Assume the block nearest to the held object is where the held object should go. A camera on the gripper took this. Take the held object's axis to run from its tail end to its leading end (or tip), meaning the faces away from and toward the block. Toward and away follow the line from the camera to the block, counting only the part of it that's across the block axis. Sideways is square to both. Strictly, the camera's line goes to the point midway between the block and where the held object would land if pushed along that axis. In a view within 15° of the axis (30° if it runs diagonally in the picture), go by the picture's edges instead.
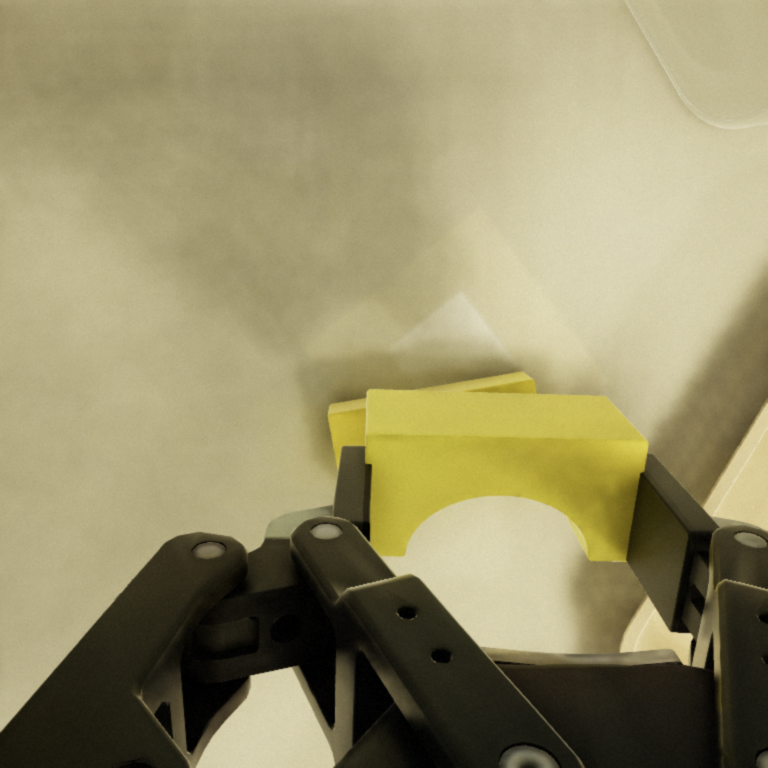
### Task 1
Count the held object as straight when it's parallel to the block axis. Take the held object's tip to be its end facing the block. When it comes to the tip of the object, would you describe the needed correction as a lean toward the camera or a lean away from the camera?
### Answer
Away

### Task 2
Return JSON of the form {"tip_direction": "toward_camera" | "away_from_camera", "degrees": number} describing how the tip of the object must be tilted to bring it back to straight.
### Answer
{"tip_direction": "away_from_camera", "degrees": 6}

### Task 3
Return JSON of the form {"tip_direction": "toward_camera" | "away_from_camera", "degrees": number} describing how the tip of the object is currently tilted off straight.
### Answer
{"tip_direction": "toward_camera", "degrees": 6}

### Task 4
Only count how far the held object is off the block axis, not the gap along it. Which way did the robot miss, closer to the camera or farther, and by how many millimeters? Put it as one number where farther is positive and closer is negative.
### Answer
-1.8 mm

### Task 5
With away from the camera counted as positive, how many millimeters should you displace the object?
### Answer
1.8 mm

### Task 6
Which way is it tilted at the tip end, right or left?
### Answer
right

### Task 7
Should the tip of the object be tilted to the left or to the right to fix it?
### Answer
The tip should be tilted to the left.

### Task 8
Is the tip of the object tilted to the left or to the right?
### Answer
The tip is tilted to the right.

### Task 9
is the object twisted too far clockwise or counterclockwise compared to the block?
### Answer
clockwise

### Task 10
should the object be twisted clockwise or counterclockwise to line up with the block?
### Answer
counterclockwise

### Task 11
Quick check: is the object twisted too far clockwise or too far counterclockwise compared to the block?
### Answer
clockwise

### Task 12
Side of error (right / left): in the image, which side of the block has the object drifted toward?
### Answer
Right

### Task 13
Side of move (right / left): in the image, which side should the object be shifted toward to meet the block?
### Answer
Left

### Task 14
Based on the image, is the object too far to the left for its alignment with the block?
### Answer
No
